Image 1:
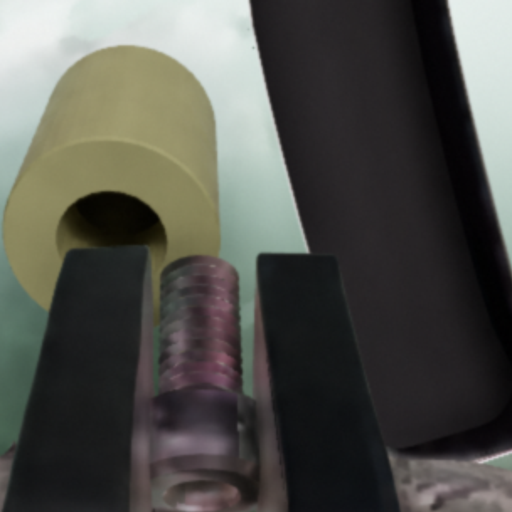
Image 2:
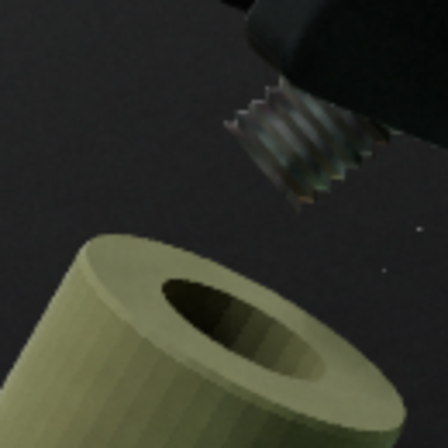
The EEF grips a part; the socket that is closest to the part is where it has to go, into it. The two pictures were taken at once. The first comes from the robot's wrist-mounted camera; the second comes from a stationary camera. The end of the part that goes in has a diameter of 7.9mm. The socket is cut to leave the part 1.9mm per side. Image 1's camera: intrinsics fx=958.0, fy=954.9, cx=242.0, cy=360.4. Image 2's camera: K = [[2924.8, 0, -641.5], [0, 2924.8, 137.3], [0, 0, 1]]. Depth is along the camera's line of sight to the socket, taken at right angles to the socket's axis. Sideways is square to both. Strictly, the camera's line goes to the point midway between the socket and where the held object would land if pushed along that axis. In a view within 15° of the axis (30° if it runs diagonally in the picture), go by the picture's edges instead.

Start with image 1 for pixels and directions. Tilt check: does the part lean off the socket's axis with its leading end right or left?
left
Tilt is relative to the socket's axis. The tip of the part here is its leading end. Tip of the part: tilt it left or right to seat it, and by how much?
Right by 3°
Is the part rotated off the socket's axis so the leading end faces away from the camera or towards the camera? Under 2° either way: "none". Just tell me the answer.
towards
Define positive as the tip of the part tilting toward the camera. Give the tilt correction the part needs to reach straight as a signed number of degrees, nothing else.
-25
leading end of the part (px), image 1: (199, 279)
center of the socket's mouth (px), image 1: (111, 242)
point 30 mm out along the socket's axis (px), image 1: (83, 407)
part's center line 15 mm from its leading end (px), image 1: (201, 410)
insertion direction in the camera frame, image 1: [-0.04, -0.55, 0.84]
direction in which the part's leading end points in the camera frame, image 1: [-0.03, -0.85, 0.53]
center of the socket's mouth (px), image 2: (244, 329)
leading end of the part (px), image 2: (261, 167)
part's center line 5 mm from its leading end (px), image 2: (322, 120)
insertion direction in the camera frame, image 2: [-0.39, 0.85, 0.36]
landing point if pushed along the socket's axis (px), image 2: (203, 267)
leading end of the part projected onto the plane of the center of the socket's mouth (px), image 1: (199, 244)
